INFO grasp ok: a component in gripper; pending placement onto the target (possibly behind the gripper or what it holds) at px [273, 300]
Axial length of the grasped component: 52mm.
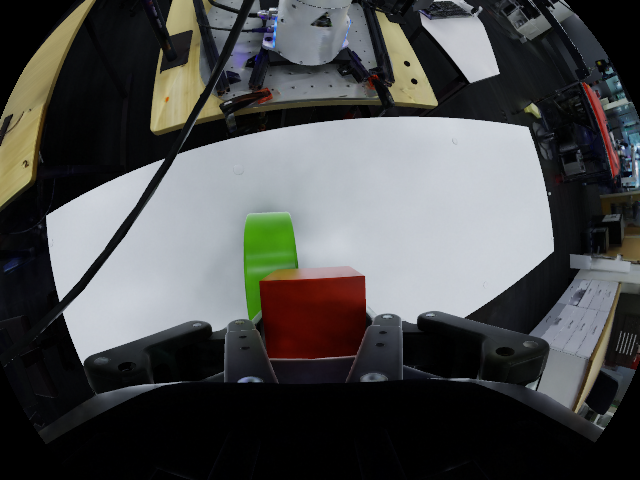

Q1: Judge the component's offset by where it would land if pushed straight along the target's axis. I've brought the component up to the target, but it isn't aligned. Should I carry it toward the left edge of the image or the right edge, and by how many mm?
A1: The left edge, 27.9 mm

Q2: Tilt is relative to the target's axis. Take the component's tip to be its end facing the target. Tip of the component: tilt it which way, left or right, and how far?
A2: 11° to the left

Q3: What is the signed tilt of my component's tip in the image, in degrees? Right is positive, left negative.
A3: 11°
